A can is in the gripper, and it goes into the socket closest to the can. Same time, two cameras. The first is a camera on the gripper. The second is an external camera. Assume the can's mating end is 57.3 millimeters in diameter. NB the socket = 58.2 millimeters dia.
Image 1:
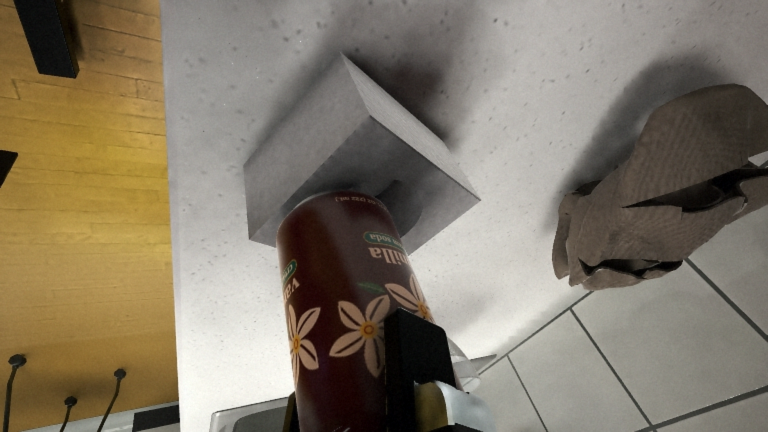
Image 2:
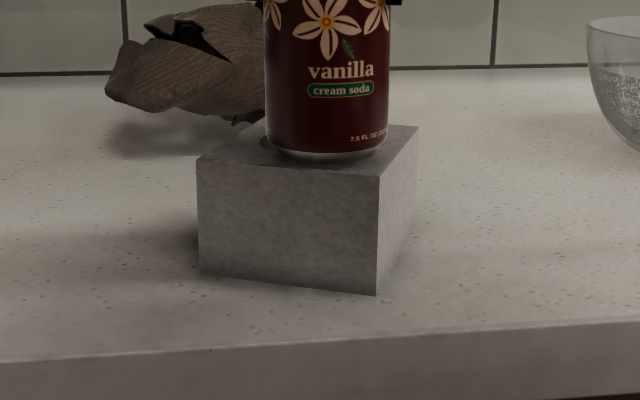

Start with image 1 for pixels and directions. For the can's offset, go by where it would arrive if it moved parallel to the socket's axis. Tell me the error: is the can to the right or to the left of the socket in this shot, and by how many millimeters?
To the left, 20.2 millimeters
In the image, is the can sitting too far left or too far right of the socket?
Left
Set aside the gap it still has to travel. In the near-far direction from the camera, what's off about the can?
It's too near the camera.
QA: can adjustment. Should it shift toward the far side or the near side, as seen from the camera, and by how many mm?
Far side, 10.4 mm
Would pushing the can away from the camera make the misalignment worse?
No
